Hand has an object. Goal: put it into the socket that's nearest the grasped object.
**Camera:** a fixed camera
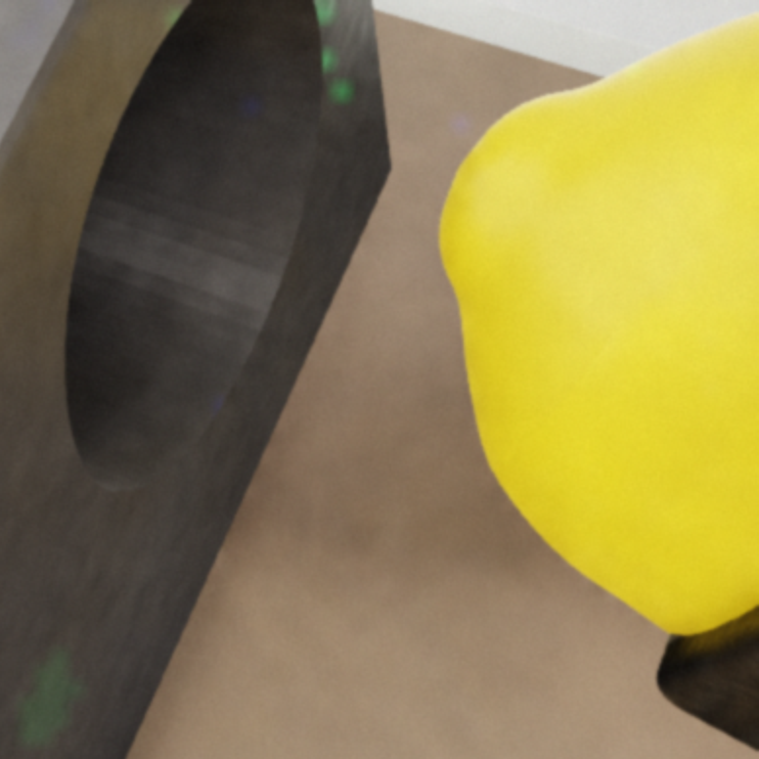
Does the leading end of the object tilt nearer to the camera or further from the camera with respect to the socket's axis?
nearer

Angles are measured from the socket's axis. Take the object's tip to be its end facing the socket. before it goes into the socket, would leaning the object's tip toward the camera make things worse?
yes

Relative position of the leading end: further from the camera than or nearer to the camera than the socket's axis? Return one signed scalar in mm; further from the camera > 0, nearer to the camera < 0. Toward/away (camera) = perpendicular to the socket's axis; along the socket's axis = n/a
-6.3

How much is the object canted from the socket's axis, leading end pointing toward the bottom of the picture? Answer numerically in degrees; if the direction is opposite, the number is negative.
-11

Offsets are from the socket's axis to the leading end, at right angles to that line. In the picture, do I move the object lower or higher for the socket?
Move it lower in the picture.

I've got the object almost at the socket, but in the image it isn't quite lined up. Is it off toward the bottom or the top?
top

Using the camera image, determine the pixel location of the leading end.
[459, 166]

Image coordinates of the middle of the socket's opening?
[209, 243]

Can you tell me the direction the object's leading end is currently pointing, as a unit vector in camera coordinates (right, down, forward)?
[-0.84, -0.51, 0.20]

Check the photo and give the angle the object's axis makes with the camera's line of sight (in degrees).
87°

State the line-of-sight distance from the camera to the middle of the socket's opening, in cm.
13.7 cm

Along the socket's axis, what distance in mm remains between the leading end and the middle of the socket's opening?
26.4 mm

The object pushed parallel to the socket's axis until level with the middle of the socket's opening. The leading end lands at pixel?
[233, 103]
